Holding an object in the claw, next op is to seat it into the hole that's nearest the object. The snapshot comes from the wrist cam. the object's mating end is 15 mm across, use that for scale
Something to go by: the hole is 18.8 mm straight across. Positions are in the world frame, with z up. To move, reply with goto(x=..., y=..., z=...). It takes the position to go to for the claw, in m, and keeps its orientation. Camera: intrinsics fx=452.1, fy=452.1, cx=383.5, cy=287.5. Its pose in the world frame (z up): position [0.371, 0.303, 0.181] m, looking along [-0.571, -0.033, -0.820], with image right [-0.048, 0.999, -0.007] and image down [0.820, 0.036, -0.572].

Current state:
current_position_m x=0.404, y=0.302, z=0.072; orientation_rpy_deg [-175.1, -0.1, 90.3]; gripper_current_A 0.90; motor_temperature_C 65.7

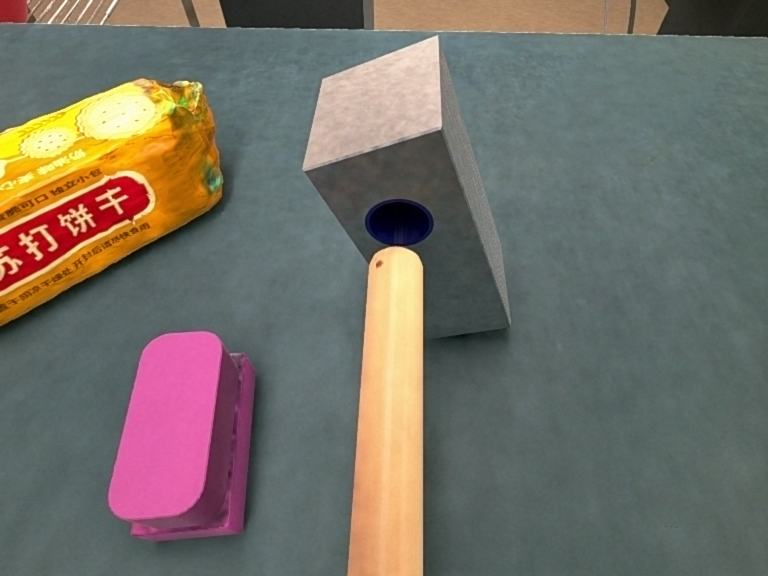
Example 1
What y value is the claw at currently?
0.302 m
